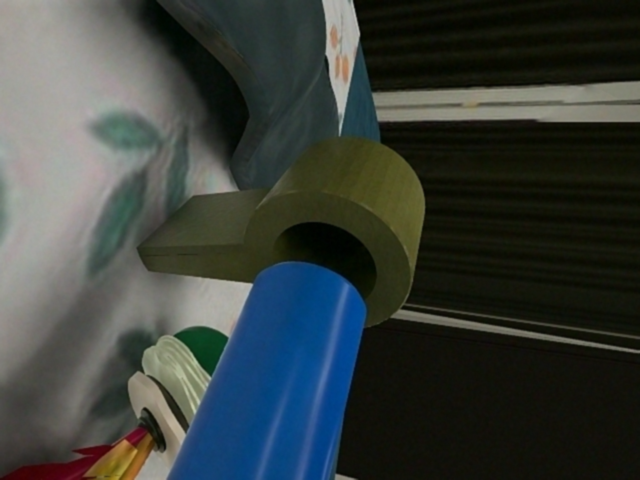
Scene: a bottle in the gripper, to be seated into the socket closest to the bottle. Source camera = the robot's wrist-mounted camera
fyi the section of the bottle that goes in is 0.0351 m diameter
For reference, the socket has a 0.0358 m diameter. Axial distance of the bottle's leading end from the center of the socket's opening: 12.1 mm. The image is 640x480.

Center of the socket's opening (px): (322, 268)
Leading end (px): (311, 293)
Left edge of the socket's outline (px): (273, 245)
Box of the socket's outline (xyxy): [272, 221, 376, 308]
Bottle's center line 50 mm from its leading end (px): (252, 471)
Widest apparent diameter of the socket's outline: 109 px
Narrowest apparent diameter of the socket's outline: 81 px
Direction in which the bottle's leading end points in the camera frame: [0.26, -0.74, 0.62]
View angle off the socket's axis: 42.8 degrees
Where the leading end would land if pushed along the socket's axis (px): (322, 269)
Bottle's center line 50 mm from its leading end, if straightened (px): (240, 450)
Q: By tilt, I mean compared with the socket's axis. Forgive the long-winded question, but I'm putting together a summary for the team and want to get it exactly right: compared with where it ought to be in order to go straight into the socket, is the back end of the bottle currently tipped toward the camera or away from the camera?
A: Away
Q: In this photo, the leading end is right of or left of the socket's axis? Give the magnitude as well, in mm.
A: Right, 0.2 mm
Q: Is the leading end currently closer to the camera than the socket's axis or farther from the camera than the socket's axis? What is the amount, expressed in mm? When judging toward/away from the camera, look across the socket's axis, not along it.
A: Farther, 0.4 mm
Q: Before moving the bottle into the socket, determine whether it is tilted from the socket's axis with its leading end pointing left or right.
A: Left
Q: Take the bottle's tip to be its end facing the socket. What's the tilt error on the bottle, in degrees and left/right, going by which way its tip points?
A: 5.3° left
